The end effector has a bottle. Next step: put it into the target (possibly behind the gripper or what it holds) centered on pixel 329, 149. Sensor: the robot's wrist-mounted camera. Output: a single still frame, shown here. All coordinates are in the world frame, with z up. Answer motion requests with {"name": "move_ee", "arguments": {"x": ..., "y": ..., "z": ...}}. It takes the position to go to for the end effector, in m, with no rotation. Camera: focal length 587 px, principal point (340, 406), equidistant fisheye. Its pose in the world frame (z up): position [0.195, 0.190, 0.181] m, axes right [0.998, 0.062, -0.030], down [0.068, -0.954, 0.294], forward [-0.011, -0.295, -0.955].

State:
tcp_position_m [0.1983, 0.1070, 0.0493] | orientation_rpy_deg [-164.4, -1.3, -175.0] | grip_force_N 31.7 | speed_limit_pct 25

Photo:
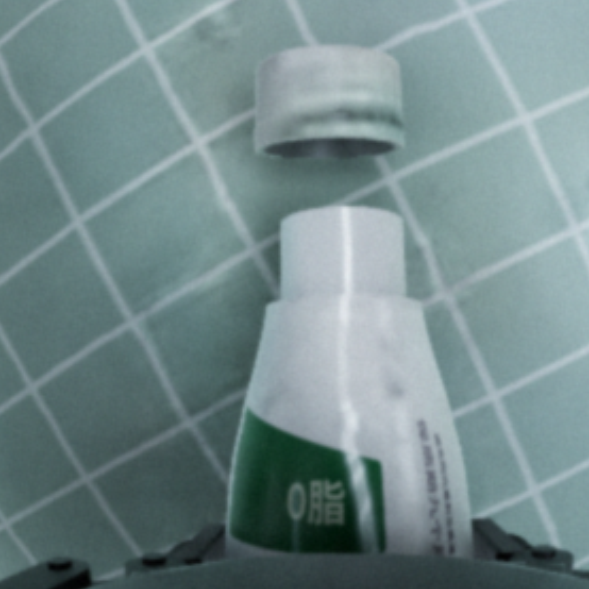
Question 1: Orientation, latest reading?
[-164.4, -1.3, -175.0]
